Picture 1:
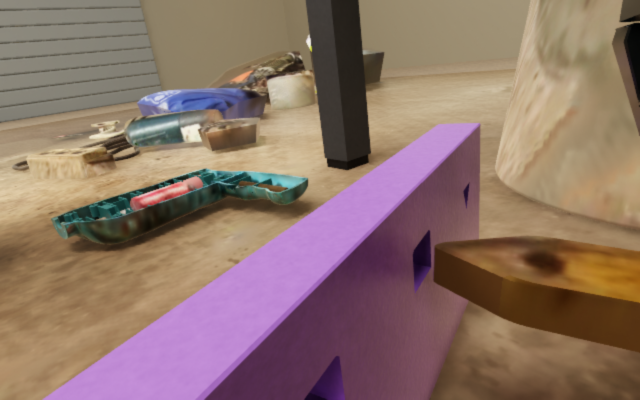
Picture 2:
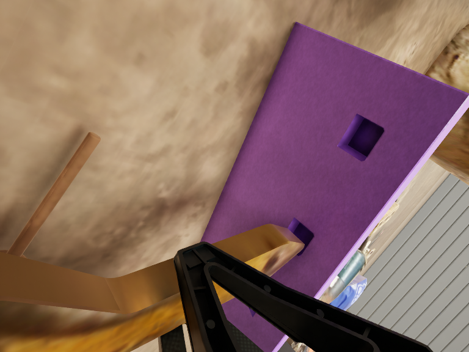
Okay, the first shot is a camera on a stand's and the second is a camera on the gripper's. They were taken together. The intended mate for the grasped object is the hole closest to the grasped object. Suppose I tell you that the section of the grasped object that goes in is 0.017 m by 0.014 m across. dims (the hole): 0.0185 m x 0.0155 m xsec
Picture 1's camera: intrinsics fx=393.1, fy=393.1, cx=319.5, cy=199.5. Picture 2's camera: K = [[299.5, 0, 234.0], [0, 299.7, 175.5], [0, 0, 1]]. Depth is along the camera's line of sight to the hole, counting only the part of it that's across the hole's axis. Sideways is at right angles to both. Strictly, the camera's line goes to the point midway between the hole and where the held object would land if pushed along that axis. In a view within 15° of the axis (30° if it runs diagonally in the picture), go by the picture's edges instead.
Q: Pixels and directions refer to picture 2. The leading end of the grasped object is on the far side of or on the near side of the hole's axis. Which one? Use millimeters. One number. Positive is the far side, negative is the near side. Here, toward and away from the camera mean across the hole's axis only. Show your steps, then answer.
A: Picture 2: leading end at (296, 238), hole at (297, 237)
Picture 1: leading end at (433, 261), hole at (422, 260)
Let g be the gap along the axis, d the offset away from picture 2's camera, and s the offset downward in picture 2
s ≈ 0.2 mm
In picture 2 it looks 0.4 mm out along the axis: 0.58 g + 0.82 d = 0.4
In picture 1 it looks 3.6 mm out along the axis: 0.96 g + 0.28 d - 0.03 s = 3.6
Solving: g = 4.6 mm, d = -2.7 mm
=> -2.7

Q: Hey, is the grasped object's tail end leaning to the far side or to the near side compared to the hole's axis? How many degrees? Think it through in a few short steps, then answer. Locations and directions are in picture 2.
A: If it were straight, the grasped object would be seen about 35° from end-on
It's seen about 40° from end-on
Its tail end leans 40 - 35 = 5° to the far side, so its leading end points to the near side
=> 5 deg to the far side
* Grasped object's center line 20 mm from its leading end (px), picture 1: (500, 273)
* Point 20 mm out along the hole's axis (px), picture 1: (485, 269)
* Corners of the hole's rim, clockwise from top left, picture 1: (430, 228), (431, 267), (414, 294), (412, 251)
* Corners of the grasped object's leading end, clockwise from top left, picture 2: (289, 227), (306, 243), (304, 248), (286, 232)
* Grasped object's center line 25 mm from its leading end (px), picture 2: (267, 251)
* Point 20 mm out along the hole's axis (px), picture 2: (278, 247)
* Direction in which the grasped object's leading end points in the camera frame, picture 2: [0.73, -0.13, 0.67]
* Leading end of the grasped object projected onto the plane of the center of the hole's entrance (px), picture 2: (300, 236)
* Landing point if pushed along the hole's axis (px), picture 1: (420, 259)
